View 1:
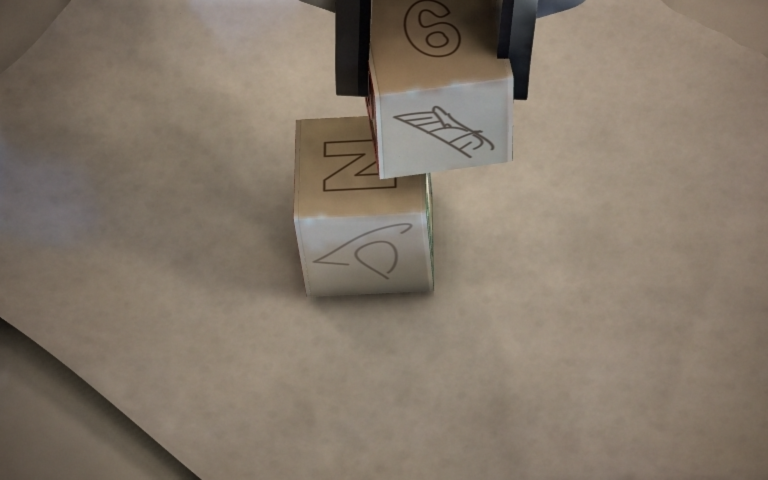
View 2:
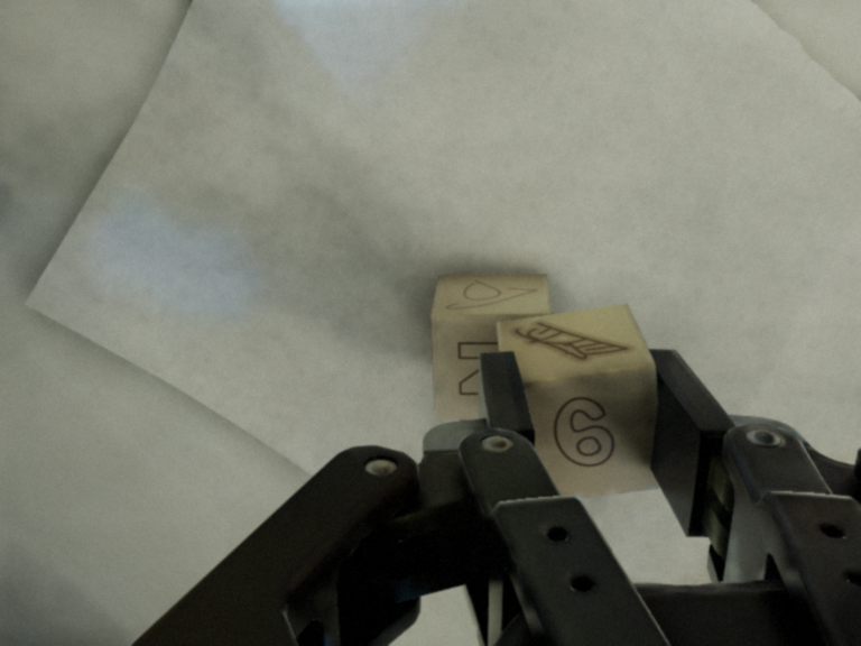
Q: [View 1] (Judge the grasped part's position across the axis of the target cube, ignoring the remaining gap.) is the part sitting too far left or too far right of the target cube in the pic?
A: too far right
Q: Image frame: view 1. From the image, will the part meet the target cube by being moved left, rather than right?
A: Yes
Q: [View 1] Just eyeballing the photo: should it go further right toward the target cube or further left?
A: It should go further left.
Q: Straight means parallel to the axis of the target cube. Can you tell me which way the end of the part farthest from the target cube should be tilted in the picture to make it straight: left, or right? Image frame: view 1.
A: Left
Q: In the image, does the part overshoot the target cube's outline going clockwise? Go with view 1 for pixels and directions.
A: No.
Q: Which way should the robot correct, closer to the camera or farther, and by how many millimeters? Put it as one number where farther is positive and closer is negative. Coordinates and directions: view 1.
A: -3 mm
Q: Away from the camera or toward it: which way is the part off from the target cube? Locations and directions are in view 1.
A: away
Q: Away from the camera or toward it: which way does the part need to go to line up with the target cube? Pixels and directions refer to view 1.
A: toward
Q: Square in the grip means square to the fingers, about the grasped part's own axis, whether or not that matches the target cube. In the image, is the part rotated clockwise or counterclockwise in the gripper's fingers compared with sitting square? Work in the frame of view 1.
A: counterclockwise
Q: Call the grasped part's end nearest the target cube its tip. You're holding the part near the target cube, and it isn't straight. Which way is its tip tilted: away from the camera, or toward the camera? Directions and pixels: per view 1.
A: away
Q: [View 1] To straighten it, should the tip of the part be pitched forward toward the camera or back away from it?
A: The tip should be pitched forward toward the camera.
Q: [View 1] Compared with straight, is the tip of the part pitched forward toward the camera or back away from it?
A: The tip is pitched back away from the camera.
